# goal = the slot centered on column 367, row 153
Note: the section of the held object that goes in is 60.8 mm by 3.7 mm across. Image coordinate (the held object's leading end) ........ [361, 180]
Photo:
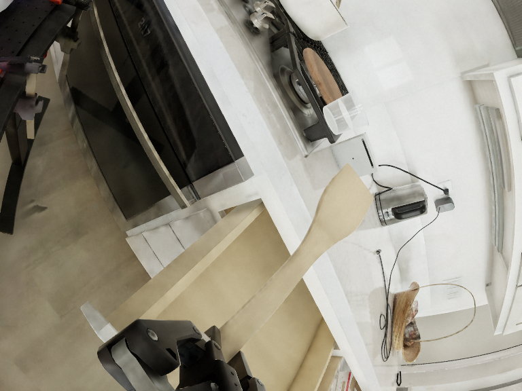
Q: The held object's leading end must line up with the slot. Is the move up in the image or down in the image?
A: Down

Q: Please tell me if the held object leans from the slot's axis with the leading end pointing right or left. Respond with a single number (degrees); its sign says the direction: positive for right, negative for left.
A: +12

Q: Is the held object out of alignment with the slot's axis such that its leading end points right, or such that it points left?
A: Right

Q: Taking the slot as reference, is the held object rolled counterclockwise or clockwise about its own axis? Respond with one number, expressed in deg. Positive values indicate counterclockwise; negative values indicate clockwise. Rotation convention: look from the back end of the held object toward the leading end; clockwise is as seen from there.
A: +16

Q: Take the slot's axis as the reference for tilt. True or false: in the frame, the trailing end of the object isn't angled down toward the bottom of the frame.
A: False

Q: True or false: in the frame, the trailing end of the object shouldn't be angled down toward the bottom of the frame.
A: True

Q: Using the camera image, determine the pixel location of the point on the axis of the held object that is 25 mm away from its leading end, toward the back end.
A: [353, 191]

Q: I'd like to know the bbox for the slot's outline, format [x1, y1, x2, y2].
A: [362, 140, 373, 166]

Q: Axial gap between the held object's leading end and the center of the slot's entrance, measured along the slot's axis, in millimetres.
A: Hard to tell when looking along the axis: probably 191 to 246 mm. A look from the side would settle it.

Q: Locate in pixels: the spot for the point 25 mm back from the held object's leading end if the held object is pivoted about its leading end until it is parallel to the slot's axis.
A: [358, 186]

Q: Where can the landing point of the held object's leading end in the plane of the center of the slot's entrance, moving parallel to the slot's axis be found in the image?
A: [373, 147]

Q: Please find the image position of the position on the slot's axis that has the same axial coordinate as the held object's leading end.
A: [352, 189]
